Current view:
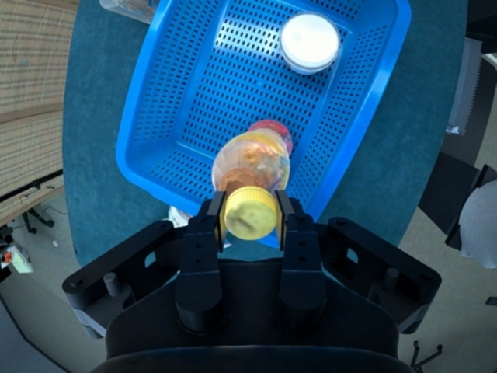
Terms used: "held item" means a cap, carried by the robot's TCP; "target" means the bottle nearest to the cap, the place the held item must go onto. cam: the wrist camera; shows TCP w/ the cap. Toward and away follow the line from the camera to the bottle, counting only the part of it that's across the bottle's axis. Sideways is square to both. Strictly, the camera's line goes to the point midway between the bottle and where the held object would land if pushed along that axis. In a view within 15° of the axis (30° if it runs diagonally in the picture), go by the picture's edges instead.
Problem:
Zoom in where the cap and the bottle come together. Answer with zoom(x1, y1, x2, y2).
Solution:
zoom(210, 140, 340, 270)
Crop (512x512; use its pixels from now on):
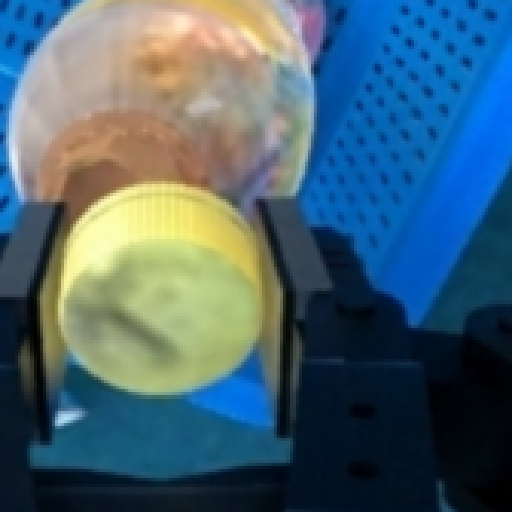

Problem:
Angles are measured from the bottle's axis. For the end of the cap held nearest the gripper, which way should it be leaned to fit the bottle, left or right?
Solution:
left

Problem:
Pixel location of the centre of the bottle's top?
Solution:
[108, 222]

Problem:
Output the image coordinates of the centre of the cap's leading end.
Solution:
[161, 267]

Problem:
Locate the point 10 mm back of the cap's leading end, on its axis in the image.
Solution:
[162, 306]

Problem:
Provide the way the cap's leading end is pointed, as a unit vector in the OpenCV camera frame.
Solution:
[-0.01, -0.50, 0.86]

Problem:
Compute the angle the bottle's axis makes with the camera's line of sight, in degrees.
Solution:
25°

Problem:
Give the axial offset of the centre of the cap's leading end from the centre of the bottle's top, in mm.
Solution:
12.5 mm

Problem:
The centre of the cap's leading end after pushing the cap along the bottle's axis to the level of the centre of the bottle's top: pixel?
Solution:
[172, 236]

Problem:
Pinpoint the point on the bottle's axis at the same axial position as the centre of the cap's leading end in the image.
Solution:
[92, 252]

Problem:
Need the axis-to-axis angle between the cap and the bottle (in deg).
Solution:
14°
